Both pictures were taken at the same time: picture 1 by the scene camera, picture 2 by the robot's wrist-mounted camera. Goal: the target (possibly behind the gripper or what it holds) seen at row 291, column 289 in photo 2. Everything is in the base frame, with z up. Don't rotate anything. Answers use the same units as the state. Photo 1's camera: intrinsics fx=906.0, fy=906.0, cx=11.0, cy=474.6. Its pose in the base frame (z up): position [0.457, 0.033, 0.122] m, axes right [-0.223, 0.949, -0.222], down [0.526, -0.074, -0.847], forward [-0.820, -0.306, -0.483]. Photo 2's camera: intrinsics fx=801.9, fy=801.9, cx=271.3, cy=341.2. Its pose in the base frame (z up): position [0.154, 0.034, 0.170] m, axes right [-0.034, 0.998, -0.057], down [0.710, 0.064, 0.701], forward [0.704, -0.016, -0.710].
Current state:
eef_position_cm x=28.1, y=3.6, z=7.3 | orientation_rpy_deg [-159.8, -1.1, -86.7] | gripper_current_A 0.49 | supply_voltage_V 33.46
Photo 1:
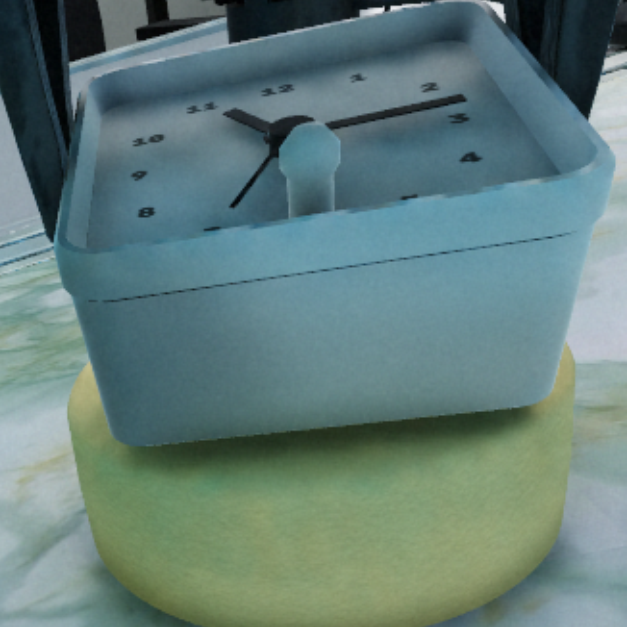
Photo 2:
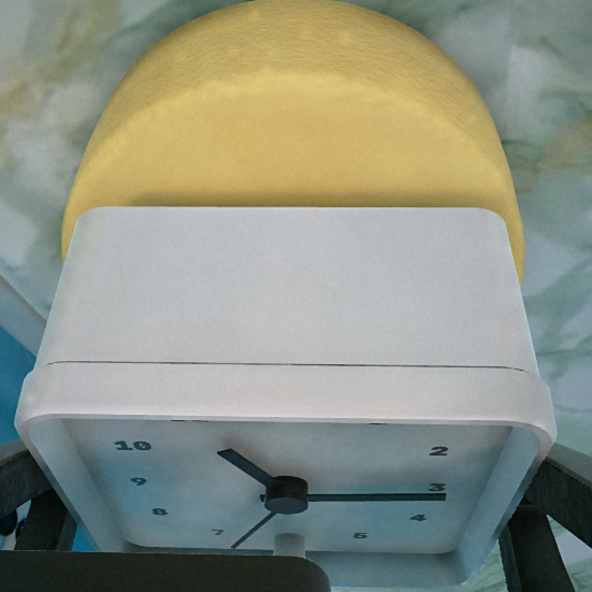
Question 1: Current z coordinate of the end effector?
7.3
